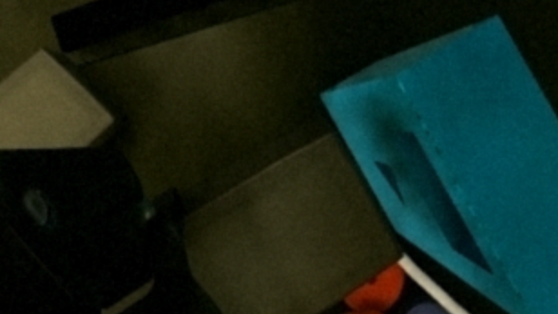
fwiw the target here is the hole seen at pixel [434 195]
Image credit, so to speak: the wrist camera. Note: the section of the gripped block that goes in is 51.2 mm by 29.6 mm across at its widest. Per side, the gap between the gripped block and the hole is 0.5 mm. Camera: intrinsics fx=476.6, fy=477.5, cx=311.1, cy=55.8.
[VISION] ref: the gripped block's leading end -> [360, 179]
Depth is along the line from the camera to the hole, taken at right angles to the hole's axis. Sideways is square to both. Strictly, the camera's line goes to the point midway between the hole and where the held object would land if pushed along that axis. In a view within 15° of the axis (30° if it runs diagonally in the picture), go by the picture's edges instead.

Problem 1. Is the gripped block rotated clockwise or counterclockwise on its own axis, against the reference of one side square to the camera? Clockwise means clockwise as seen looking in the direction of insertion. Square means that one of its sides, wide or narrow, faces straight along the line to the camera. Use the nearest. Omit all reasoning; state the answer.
Clockwise

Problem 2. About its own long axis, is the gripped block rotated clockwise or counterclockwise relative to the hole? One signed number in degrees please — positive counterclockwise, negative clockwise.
-10

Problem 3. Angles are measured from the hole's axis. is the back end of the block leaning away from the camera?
yes

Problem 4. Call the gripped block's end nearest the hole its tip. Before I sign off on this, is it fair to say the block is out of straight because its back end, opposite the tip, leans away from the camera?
Yes

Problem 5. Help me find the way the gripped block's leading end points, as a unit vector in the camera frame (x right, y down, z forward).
[0.86, -0.49, 0.12]

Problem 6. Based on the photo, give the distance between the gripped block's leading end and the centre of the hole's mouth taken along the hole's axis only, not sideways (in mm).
20 mm

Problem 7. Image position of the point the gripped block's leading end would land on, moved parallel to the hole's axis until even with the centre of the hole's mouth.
[407, 150]
